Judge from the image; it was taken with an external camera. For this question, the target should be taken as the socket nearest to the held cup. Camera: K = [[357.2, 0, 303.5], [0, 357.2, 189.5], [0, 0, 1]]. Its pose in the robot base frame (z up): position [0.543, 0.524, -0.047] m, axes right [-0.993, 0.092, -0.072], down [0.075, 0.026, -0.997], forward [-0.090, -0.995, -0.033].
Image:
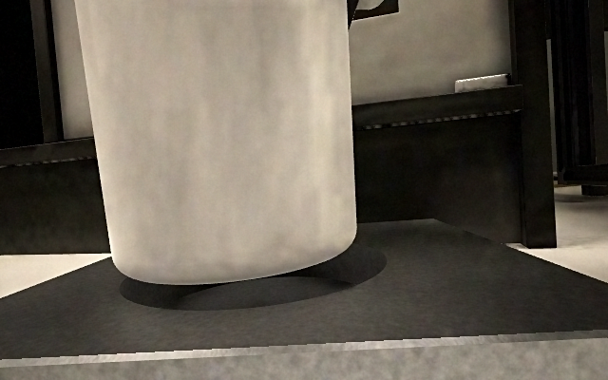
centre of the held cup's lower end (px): [243, 254]
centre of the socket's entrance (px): [259, 263]
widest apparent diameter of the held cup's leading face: 230 px
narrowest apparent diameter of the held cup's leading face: 46 px
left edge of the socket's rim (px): [126, 277]
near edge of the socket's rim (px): [266, 306]
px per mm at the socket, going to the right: 3.7
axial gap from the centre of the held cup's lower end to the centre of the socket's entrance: 0.22 cm
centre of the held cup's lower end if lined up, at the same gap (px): [258, 255]
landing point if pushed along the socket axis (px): [243, 262]
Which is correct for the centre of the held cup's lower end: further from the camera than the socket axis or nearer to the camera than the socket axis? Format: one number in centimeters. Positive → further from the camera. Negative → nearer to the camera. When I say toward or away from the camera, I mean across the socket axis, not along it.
0.31
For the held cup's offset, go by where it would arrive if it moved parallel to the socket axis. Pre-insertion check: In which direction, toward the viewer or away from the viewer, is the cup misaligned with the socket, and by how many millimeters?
Away from the viewer, 3.1 mm
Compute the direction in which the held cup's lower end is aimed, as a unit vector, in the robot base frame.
[-0.02, 0.00, -1.00]
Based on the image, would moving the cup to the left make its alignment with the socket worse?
Yes
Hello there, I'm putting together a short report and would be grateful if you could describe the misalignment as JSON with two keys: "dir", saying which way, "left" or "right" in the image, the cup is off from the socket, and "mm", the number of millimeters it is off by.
{"dir": "left", "mm": 4.1}
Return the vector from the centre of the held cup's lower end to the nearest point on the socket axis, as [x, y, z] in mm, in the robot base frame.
[-4.4, 2.8, 0.0]
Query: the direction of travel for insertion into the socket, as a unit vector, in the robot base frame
[0.00, 0.00, -1.00]
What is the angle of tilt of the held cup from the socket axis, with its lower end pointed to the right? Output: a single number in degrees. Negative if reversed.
1
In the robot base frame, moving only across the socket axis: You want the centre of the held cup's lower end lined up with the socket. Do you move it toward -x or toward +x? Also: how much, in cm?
-x, 0.44 cm
